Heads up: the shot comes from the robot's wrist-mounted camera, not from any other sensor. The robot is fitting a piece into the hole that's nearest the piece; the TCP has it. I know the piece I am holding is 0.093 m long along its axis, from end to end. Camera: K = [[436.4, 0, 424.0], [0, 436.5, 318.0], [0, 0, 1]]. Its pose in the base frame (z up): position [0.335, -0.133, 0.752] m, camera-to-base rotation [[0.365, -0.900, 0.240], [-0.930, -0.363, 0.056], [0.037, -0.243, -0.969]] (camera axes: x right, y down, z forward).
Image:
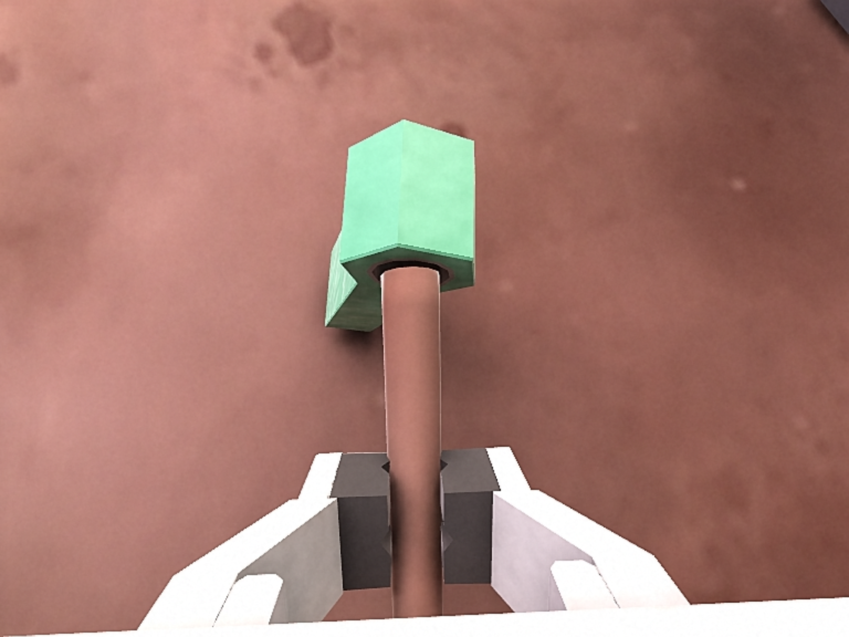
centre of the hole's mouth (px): (411, 275)
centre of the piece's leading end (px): (410, 275)
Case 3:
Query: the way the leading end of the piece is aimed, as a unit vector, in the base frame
[0.91, 0.40, 0.07]
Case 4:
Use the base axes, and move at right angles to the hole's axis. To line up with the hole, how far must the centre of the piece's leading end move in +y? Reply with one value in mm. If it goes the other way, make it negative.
-0.1
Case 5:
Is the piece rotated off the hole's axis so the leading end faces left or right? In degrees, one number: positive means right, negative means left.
-4
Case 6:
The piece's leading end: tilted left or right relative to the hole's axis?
left
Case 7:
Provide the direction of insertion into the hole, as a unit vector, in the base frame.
[0.94, 0.34, 0.00]
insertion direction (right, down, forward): [0.03, -0.97, 0.24]
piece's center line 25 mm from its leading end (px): (414, 401)
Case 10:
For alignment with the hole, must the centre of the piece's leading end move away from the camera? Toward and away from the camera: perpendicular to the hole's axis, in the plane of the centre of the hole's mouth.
yes
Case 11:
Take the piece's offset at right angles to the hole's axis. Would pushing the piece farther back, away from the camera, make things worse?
No
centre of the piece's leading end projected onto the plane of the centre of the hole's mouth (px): (410, 262)
